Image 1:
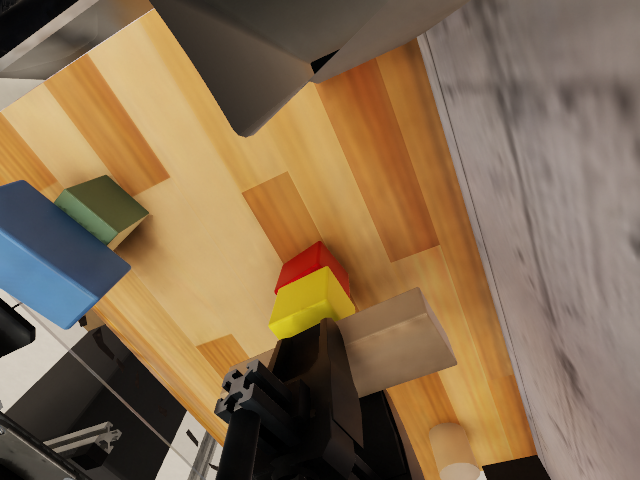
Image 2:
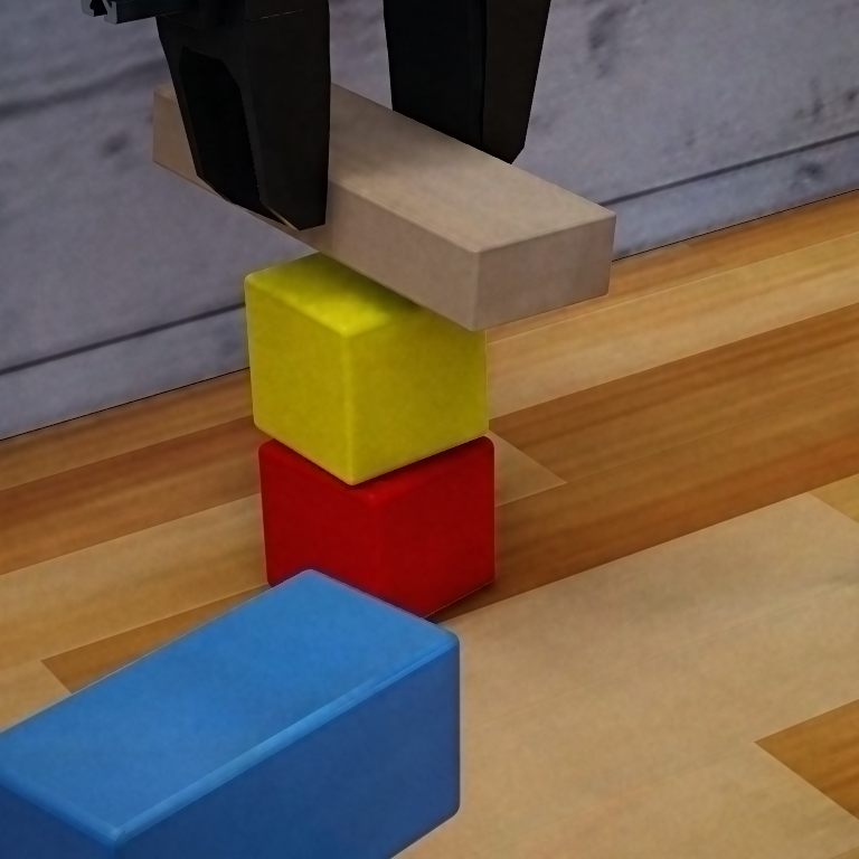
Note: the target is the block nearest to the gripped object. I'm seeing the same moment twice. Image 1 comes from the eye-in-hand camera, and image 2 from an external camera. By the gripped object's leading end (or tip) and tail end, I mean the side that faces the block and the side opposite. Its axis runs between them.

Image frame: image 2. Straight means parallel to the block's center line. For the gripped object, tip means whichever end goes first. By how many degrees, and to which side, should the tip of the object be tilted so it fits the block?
4° to the right

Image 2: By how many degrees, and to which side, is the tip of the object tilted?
4° to the left

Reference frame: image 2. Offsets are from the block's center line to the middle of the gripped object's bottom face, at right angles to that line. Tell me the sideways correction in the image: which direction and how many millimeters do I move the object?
Left, 1.3 mm

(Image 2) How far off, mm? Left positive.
-1.3 mm

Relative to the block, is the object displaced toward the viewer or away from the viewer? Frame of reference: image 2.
Away from the viewer

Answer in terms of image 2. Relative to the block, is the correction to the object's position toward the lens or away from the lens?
Toward the lens

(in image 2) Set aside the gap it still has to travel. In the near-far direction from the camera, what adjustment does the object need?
Move it nearer the camera.
